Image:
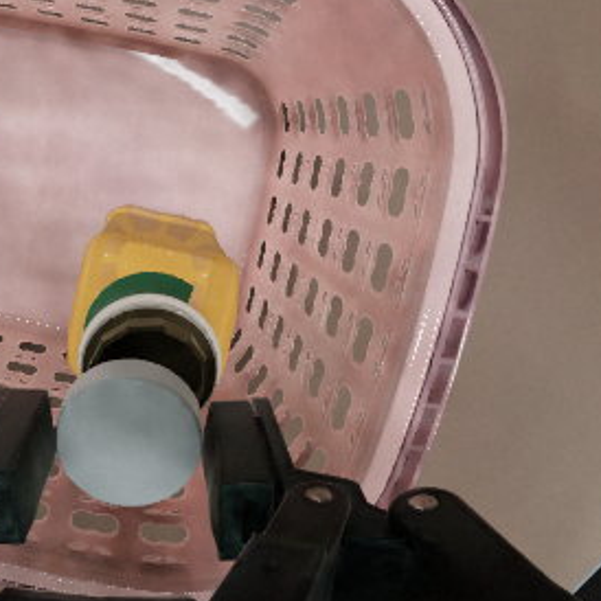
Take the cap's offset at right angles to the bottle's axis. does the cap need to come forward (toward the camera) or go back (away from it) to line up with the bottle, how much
forward, 11.9 mm
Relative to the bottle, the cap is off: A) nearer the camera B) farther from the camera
B
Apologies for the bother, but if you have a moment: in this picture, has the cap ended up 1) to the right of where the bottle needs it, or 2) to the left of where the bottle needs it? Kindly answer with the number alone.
2
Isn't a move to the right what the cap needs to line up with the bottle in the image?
Yes
